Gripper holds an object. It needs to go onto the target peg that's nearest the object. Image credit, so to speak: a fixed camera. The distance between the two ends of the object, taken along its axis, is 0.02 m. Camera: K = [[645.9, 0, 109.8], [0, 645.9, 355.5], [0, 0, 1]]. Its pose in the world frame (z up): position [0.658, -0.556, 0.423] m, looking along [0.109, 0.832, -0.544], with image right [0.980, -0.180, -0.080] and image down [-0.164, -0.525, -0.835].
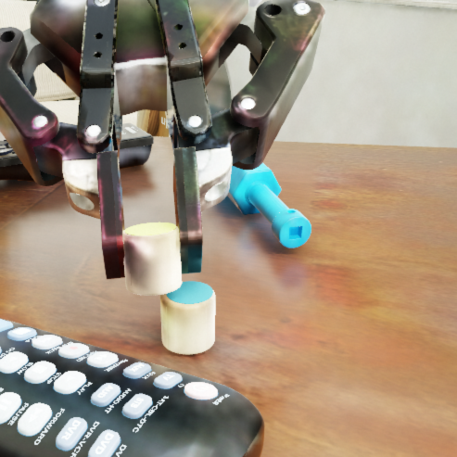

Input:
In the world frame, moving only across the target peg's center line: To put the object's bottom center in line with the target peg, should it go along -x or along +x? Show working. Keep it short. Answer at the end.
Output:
Move right ≈ 10.9 mm, along [0.97, -0.24, 0.00]
Move farther from the camera ≈ -0.7 mm, along [0.24, 0.97, 0.00]
x: 10.9 × 0.97 + -0.7 × 0.24 = 10.4 mm
So: +x
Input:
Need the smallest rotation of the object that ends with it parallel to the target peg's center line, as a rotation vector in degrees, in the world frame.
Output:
[8, -1, 0]
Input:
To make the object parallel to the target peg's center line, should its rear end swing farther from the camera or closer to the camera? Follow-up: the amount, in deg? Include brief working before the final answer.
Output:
If it were straight, the object would be seen about 63° from end-on
It's seen about 71° from end-on
Its rear end leans 71 - 63 = 8° farther from the camera, so its bottom points closer to the camera
So: closer, 8°
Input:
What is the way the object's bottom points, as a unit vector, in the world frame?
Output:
[-0.01, -0.14, -0.99]
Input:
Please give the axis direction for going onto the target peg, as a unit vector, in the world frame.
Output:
[0.00, 0.00, -1.00]
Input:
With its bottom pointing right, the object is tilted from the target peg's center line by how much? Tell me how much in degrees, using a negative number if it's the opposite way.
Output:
1
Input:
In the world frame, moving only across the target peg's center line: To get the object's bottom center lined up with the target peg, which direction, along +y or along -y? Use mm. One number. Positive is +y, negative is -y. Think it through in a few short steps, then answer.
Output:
Move right ≈ 10.9 mm, along [0.97, -0.24, 0.00]
Move farther from the camera ≈ -0.7 mm, along [0.24, 0.97, 0.00]
y: 10.9 × -0.24 + -0.7 × 0.97 = -3.3 mm
So: -3.3
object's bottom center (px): (153, 286)
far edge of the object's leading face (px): (154, 277)
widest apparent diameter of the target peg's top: 55 px
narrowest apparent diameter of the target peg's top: 26 px
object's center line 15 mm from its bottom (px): (151, 242)
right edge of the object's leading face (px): (182, 284)
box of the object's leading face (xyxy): [126, 277, 181, 296]
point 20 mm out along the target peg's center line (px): (186, 236)
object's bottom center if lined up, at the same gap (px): (187, 286)
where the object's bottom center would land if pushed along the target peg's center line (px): (154, 293)
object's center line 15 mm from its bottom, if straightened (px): (151, 244)
